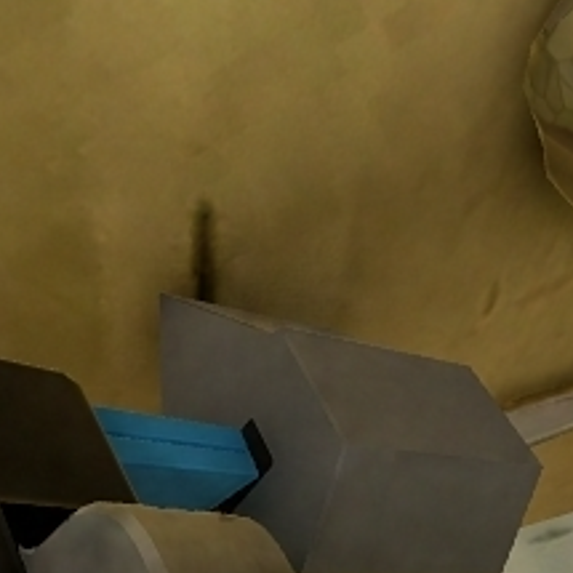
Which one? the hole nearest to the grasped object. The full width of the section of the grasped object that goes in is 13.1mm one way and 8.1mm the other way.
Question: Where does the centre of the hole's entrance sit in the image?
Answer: (237, 469)

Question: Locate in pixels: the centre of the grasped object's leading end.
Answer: (219, 474)

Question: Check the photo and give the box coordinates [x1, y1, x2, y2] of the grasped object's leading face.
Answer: [179, 426, 262, 520]

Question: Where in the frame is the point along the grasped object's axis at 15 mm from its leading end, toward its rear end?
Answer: (146, 467)

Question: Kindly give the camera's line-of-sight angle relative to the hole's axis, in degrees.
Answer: 52°

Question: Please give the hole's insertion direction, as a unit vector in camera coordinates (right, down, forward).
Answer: [0.85, 0.09, 0.52]

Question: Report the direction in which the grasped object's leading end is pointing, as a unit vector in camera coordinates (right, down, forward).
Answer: [0.71, 0.09, 0.70]

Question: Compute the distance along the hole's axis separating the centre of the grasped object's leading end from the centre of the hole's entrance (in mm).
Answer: 3.2 mm

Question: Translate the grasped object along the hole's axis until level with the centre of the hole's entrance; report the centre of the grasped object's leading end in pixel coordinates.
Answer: (236, 475)

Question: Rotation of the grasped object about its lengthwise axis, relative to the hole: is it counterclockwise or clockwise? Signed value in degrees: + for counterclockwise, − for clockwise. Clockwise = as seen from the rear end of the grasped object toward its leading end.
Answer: -8

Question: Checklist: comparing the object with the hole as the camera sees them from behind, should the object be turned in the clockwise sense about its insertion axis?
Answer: No

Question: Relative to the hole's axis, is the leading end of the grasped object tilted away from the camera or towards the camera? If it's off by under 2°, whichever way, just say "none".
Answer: Away

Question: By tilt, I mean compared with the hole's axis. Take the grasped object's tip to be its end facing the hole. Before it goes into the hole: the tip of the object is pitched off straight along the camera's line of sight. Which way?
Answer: Away from the lens
